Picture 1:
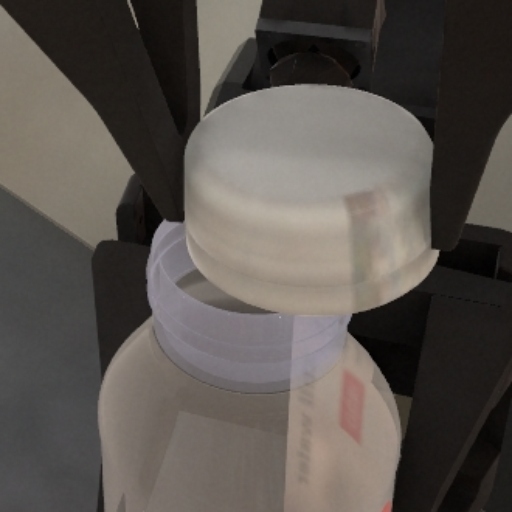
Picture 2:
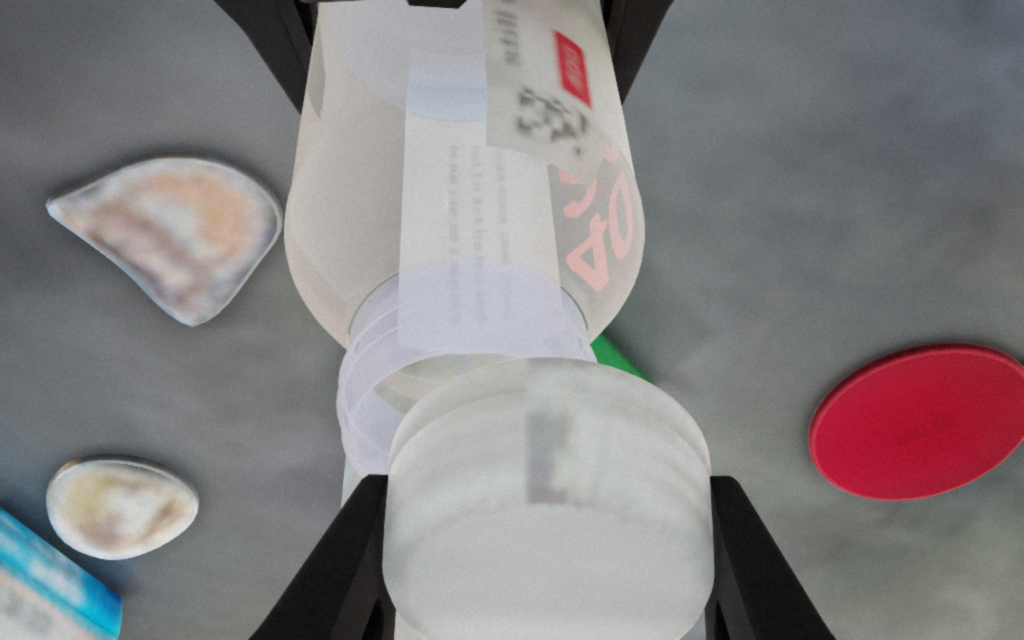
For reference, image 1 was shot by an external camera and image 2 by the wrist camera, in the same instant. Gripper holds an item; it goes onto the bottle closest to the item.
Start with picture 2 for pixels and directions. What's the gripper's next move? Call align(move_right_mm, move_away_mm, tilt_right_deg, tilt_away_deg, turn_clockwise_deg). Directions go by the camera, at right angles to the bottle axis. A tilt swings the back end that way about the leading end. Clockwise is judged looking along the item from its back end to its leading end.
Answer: align(-10.2, -0.4, 5, 1, 0)

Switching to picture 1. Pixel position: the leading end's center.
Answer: (309, 238)

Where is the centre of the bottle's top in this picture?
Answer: (249, 248)

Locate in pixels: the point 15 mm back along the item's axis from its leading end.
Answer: (306, 166)

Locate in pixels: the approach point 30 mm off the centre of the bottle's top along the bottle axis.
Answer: (252, 108)

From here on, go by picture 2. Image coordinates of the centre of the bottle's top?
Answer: (471, 439)

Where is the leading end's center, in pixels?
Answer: (549, 465)

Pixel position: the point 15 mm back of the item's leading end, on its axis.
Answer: (547, 558)

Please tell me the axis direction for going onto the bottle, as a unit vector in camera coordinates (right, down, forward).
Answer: [-0.04, -0.68, 0.73]

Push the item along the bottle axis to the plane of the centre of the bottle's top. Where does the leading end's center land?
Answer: (546, 437)

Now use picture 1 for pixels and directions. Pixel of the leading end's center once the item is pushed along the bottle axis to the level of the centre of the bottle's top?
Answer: (308, 260)

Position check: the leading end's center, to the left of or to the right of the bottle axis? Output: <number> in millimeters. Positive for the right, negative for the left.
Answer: 10

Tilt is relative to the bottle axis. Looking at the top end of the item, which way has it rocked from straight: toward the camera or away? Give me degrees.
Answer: Away from the camera, 2°

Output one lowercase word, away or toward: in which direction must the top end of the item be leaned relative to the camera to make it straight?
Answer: toward
